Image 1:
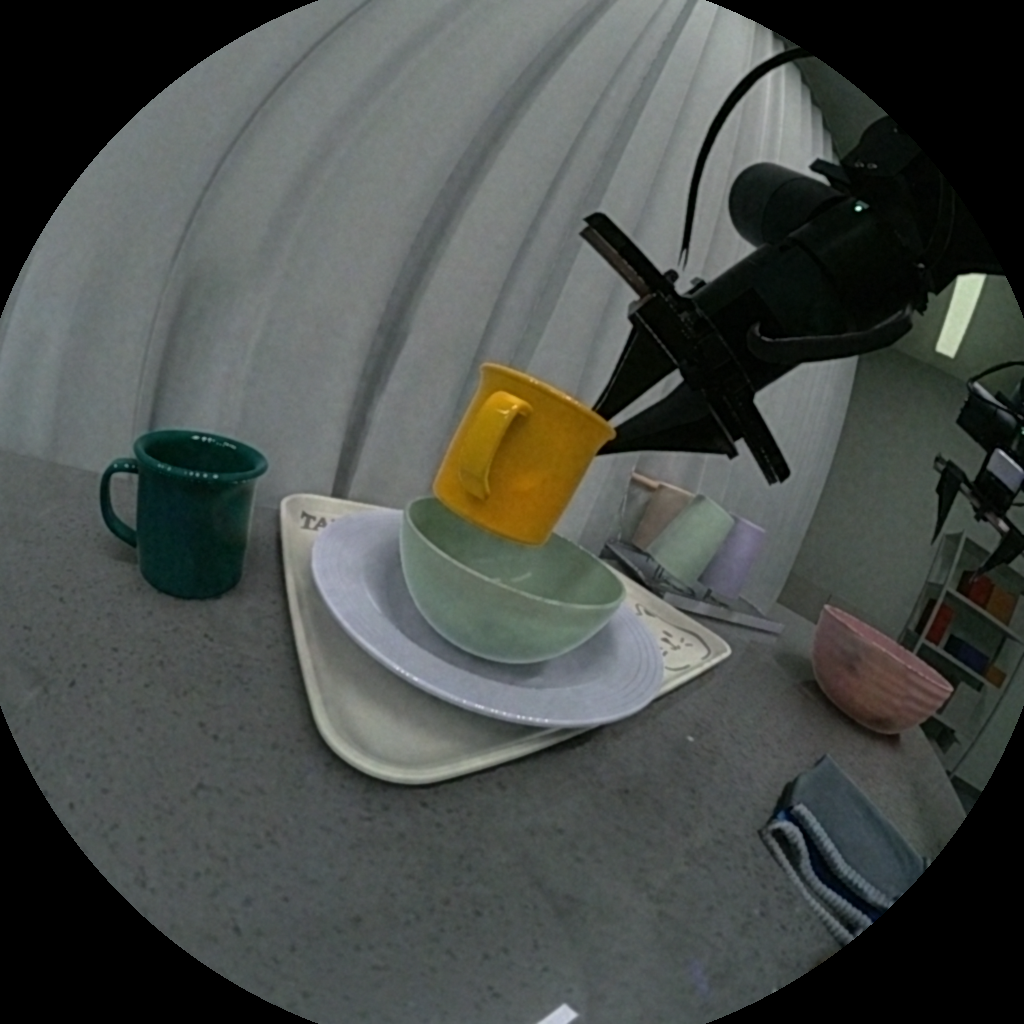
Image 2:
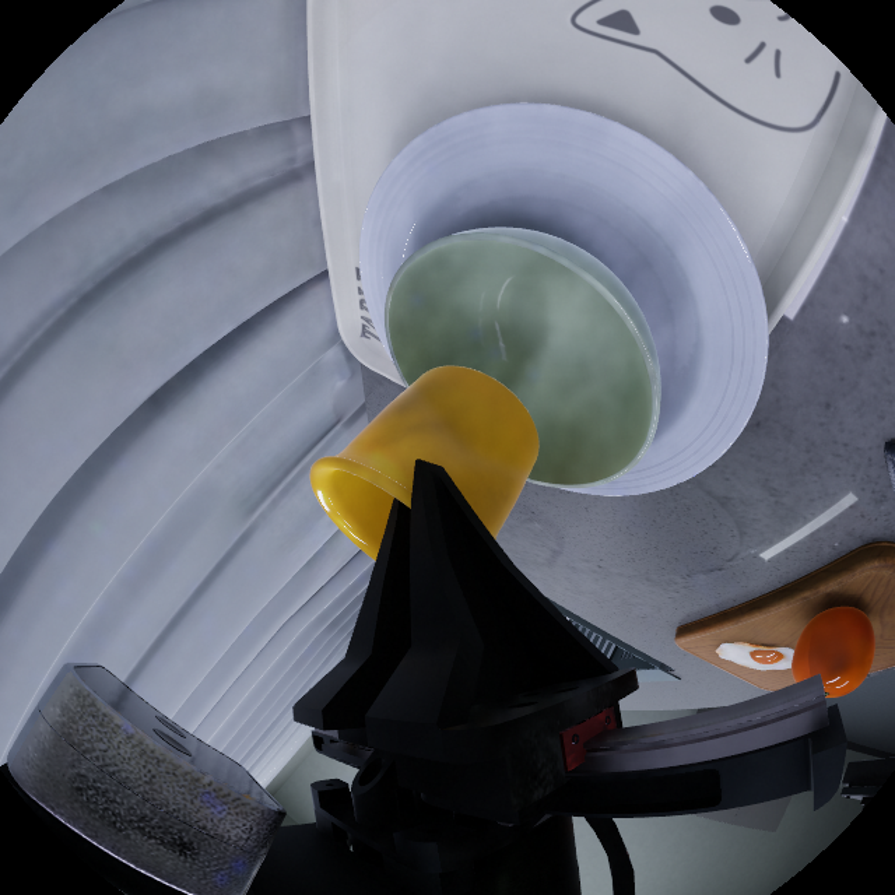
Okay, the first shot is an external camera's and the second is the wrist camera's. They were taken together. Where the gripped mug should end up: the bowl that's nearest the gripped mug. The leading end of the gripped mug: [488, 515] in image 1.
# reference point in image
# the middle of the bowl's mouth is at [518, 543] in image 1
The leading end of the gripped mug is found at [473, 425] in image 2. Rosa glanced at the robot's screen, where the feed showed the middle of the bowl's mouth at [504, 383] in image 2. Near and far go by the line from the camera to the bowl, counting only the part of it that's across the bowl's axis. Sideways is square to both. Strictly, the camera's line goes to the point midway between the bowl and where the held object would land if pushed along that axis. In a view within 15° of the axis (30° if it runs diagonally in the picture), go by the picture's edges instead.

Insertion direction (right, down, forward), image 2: [0.56, -0.68, 0.48]
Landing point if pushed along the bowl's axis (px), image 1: [481, 534]
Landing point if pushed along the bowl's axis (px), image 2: [486, 409]
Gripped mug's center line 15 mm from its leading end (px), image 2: [458, 445]
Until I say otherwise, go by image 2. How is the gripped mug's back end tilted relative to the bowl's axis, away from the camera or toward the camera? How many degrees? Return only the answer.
6 degrees toward
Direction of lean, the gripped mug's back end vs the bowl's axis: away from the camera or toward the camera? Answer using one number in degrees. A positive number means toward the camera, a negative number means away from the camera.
6
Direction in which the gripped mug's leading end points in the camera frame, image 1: [-0.46, 0.87, 0.18]
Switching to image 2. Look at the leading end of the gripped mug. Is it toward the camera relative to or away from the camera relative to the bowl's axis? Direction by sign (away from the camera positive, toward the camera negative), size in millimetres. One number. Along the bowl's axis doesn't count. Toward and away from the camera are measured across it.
24.2
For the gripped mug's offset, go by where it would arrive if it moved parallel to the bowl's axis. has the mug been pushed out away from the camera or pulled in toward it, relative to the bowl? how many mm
pushed out away from the camera, 24.2 mm
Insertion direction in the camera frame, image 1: [-0.36, 0.91, 0.20]
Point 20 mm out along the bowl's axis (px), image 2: [481, 411]
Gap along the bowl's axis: 11.6 mm
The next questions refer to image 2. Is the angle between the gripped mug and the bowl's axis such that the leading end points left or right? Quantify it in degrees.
1 degree left
